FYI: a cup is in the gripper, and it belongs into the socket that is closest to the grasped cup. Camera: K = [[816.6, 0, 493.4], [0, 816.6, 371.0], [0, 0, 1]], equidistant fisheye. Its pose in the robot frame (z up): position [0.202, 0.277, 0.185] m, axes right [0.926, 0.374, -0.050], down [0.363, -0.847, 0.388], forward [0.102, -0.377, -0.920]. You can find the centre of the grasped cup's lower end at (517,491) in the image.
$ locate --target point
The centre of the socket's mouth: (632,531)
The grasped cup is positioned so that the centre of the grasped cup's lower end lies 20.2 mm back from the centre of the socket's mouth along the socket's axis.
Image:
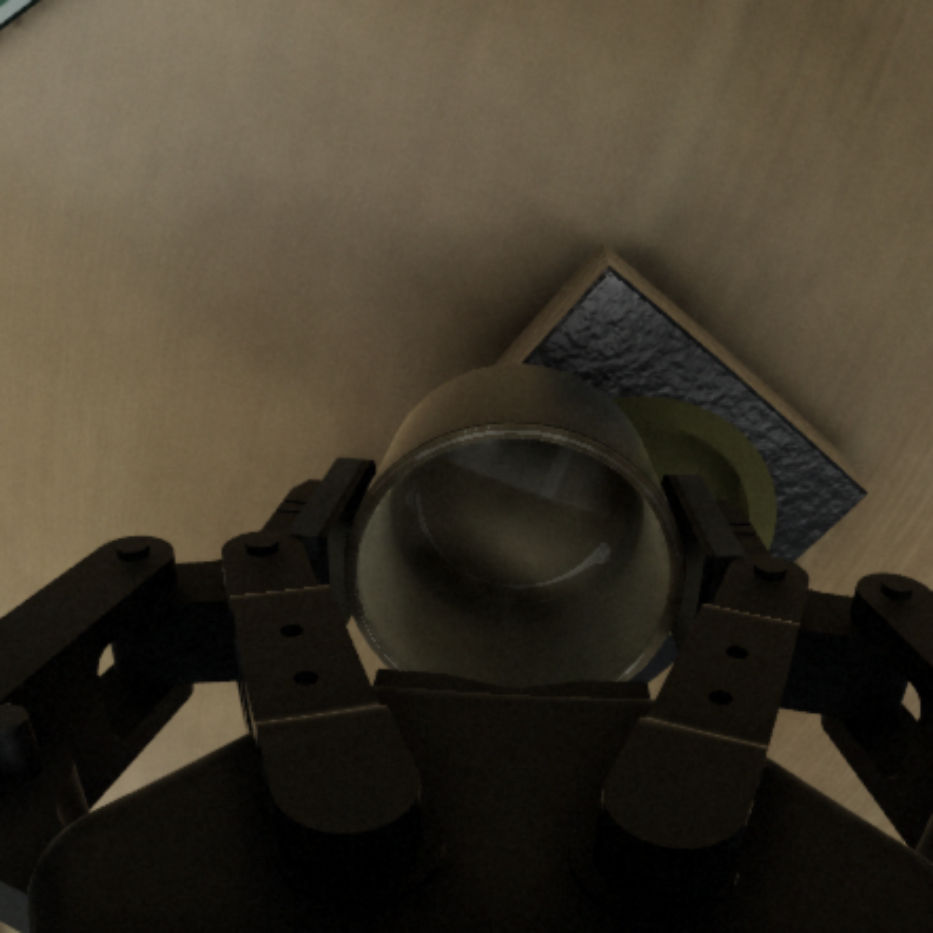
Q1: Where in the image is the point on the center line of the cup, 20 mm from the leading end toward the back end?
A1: (515,535)
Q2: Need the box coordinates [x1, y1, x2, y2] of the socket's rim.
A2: [512, 424, 748, 622]
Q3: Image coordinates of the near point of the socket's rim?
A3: (627,425)
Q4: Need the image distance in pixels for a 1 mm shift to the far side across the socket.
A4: 3.4
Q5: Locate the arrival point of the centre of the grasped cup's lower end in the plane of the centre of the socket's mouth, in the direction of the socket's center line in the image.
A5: (519,446)
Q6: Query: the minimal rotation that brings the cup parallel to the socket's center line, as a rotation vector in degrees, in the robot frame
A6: [7, 2, 0]
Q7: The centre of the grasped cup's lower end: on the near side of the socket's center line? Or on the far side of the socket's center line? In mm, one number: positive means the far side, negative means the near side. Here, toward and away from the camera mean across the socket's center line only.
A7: -26
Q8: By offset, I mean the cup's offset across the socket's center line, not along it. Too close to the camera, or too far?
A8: Too close.
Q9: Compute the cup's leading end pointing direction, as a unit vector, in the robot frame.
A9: [0.04, -0.12, -0.99]
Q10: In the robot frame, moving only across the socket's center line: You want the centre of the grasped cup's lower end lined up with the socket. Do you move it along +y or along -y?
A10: -y
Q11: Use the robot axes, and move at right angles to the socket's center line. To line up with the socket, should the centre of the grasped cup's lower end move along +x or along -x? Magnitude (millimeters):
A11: 34 mm +x
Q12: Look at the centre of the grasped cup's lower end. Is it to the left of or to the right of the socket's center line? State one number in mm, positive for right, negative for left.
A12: -25
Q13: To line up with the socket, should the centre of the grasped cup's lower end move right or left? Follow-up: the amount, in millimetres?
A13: 25 mm right
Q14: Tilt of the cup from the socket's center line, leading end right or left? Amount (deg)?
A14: 1 degree left
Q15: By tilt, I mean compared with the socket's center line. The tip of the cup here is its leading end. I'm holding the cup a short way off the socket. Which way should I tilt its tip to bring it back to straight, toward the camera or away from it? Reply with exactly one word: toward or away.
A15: toward
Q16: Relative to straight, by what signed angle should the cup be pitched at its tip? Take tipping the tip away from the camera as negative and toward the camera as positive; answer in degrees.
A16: +7°
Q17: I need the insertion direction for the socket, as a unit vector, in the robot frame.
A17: [0.00, 0.00, -1.00]
